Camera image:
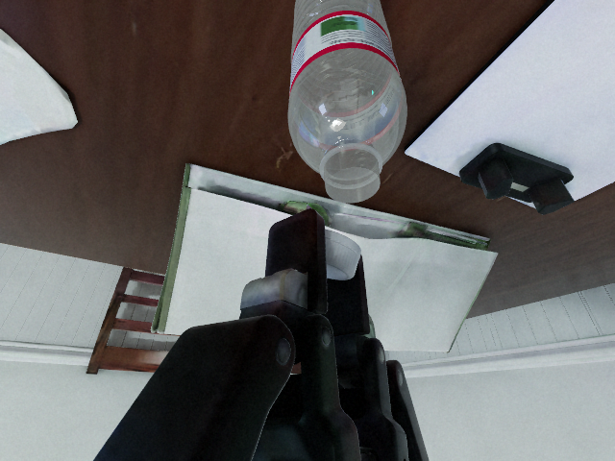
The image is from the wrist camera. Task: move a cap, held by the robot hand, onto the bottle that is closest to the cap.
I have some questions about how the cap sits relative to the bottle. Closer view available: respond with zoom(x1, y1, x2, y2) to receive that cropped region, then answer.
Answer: zoom(250, 140, 410, 300)
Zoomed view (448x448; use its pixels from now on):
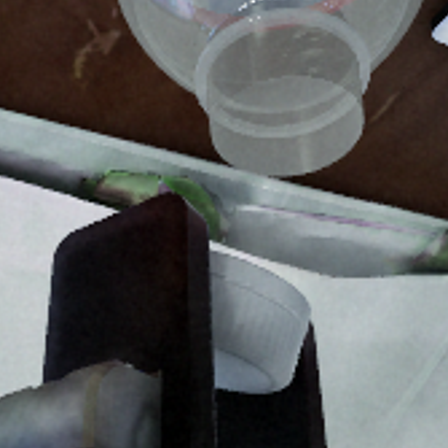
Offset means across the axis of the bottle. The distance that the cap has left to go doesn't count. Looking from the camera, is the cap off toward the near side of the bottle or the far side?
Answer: Far side
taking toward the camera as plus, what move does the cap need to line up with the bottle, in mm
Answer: +1.8 mm
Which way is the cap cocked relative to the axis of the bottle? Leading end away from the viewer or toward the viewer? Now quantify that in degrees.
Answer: 8° toward
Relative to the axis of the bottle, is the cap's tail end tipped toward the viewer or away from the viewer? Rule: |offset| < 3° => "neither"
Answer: Away
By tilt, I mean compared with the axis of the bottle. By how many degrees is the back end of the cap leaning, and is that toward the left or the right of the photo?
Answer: 18°, toward the left.
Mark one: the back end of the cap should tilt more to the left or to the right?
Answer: right
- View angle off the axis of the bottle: 50°
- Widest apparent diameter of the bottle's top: 155 px
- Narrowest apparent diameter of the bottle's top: 100 px
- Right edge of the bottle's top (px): (364, 124)
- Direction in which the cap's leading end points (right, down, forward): [0.30, -0.89, 0.34]
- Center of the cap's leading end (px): (215, 287)
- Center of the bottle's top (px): (286, 130)
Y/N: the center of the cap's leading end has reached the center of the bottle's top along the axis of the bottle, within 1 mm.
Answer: No
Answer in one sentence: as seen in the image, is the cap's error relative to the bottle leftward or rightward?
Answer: Its error is leftward.
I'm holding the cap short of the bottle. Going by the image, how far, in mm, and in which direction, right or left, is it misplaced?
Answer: 12.3 mm, left
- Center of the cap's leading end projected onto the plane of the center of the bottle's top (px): (211, 143)
